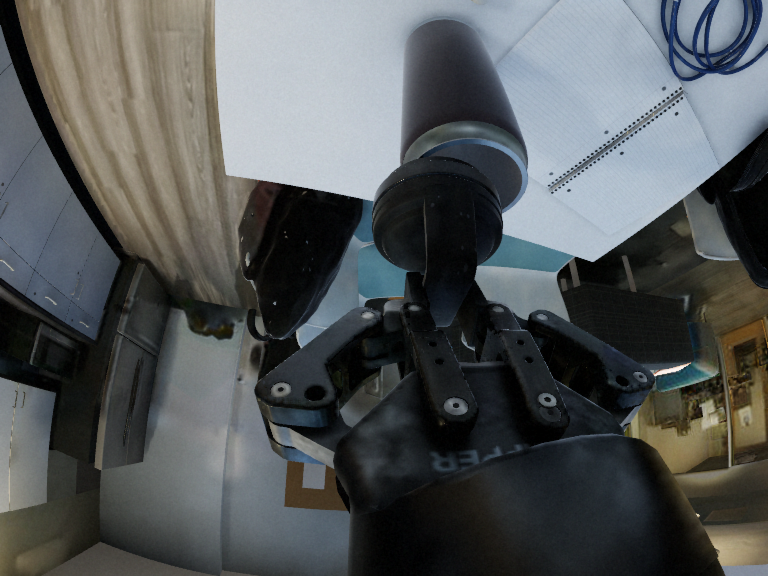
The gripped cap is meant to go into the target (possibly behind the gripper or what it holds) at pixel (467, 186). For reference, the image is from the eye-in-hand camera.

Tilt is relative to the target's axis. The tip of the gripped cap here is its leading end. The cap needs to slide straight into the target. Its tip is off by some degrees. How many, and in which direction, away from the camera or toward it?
4 degrees, away from the camera.
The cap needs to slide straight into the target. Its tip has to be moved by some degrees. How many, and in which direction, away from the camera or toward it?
4 degrees, toward the camera.
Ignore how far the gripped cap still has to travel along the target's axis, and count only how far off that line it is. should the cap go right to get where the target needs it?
yes
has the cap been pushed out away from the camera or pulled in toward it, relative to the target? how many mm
pushed out away from the camera, 3 mm
